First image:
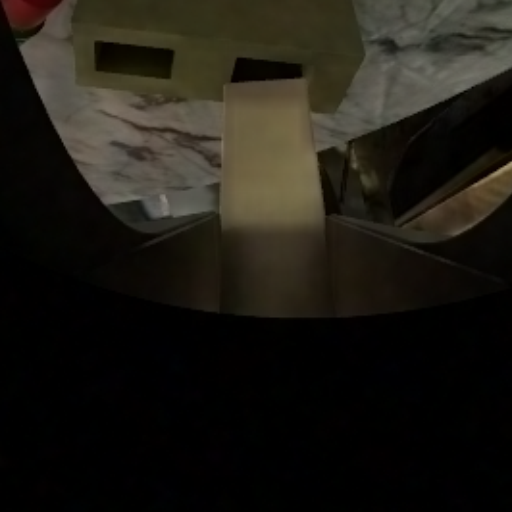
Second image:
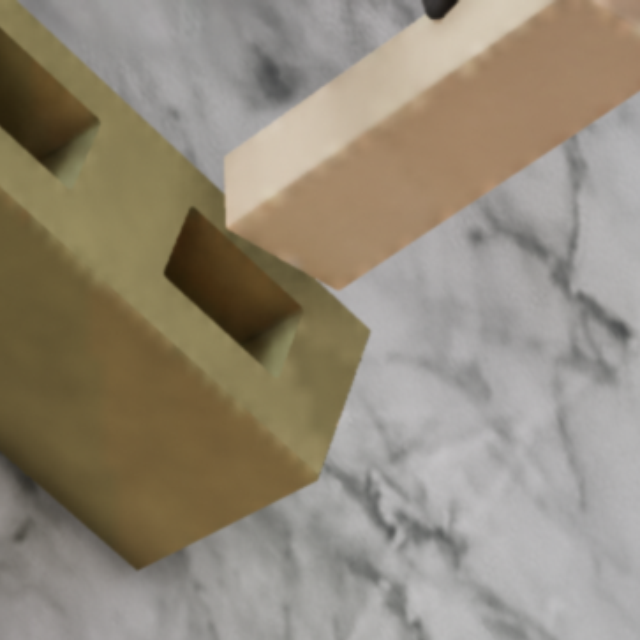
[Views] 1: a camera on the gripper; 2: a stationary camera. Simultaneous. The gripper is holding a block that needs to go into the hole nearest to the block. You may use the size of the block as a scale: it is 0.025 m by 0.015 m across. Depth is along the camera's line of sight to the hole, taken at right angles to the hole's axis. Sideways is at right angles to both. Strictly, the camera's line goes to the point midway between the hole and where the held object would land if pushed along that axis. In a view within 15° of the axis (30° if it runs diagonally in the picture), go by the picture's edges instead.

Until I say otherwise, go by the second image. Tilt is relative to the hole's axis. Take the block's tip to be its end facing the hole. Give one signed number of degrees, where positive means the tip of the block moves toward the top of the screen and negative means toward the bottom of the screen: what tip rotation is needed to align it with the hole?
4

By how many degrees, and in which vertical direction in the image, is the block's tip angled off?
4° down

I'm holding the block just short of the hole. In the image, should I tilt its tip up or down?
Up

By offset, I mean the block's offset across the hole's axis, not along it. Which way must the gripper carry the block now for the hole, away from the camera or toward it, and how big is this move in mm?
Toward the camera, 4 mm.

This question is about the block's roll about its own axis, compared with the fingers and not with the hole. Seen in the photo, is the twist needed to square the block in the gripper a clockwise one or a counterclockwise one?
It's a clockwise twist.

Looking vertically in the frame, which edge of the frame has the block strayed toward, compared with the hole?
The top edge

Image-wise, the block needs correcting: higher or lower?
Lower

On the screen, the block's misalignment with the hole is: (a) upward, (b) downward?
(a) upward

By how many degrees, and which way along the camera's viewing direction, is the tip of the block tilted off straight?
5° toward the camera

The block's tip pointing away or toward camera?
toward

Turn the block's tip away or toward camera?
away

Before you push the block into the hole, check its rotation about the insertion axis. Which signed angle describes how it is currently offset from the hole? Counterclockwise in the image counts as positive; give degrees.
+17°
